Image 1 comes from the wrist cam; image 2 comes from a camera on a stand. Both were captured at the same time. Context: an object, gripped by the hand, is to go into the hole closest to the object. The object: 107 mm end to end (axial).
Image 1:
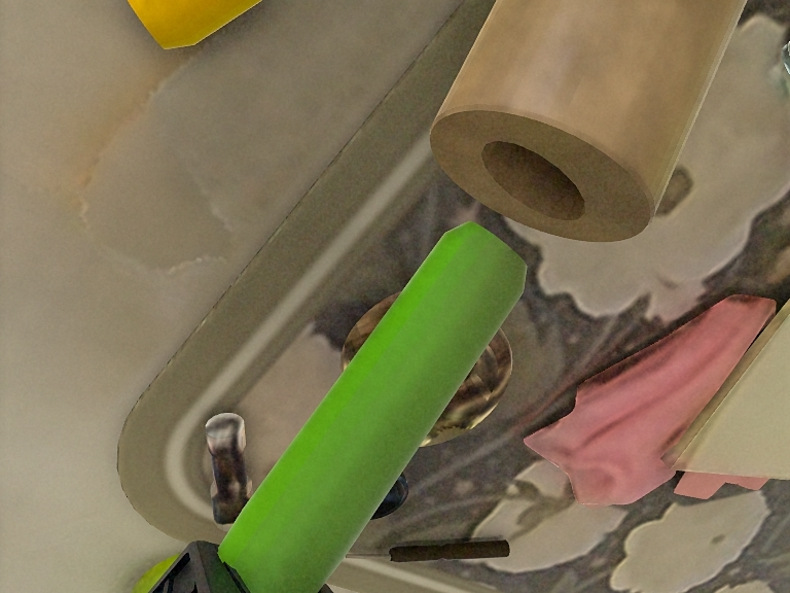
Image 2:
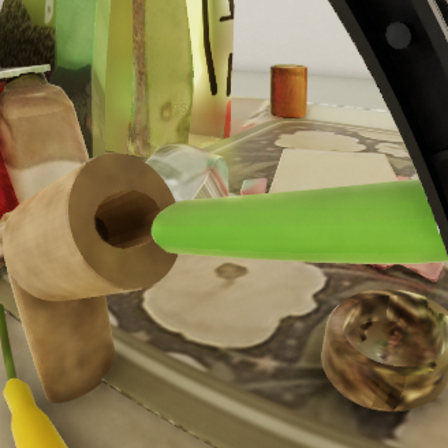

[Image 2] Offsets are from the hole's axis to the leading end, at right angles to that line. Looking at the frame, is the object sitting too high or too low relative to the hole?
Too low
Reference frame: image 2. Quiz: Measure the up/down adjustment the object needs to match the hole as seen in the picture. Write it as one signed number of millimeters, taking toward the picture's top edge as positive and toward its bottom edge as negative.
+4 mm
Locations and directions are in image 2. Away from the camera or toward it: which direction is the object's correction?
Toward the camera.
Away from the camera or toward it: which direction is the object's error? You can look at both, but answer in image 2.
Away from the camera.
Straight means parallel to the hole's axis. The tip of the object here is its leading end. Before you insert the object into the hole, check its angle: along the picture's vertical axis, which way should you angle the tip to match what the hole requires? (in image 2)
Down
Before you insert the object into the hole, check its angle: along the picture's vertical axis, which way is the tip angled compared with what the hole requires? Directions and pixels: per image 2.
Up
